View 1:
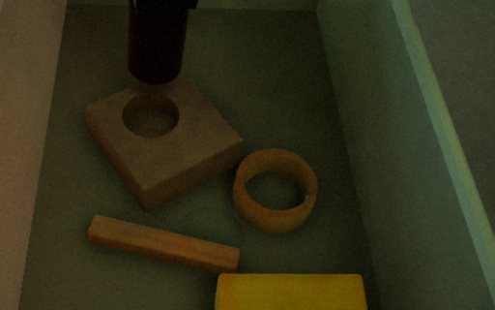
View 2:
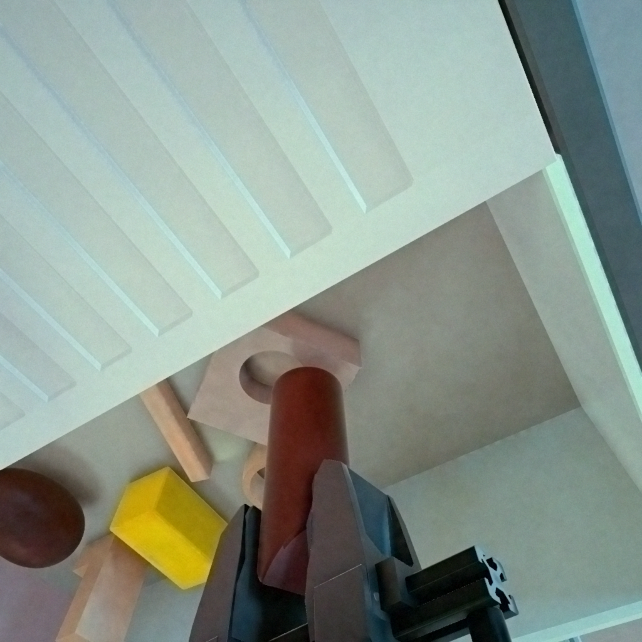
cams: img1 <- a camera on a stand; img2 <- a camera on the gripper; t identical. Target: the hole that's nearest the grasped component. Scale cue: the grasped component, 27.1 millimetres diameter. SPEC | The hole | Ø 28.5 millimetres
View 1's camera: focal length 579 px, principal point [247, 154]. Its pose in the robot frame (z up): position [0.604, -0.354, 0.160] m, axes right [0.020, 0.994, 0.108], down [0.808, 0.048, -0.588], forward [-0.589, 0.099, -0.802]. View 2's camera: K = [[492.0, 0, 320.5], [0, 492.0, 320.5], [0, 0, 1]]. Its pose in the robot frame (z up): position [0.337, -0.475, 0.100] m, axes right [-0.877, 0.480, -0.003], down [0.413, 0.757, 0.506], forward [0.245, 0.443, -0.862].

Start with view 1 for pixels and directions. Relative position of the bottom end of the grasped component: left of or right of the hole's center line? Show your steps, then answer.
Leading end at [154, 64], hole at [150, 114]
Gap along the axis ≈ 18.7 mm
Pushed straight in, it lands at [155, 90]
Its miss has a component of 5.1 px right
Scale that way ≈ 1.98 px/mm
Offset = 5.1 / 1.98 = 2.6 mm
Final answer: right
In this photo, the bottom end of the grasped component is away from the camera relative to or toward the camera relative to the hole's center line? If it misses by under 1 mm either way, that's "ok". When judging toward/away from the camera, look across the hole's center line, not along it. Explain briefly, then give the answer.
View 1: leading end at [154, 64], hole at [150, 114]
View 2: leading end at [307, 393], hole at [273, 378]
Let g be the gap along the axis, d the offset away from view 1's camera, and s the offset to the right in view 1
s ≈ 2.6 mm
In view 1 it looks 24.6 mm out along the axis: 0.64 g + 0.77 d - 0.01 s = 24.6
In view 2 it looks 3.7 mm out along the axis: 0.61 g - 0.55 d + 0.57 s = 3.7
Solving: g = 18.6 mm, d = 16.6 mm
Final answer: away
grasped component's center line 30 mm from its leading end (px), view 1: [157, 17]
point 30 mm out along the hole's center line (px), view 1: [149, 72]
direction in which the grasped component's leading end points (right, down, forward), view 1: [-0.18, 0.58, 0.80]
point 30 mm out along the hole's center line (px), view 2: [265, 428]
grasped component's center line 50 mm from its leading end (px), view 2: [308, 508]
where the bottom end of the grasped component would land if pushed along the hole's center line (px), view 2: [308, 364]
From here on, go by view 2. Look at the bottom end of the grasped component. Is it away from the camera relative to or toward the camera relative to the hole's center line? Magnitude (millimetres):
toward, 8.8 mm
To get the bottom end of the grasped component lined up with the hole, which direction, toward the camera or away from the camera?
away
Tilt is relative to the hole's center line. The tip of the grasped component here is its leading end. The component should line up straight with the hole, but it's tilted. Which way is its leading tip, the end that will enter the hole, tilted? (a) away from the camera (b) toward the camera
b
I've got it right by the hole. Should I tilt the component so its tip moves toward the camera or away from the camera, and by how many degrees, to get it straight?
Tip away from the camera, 4°
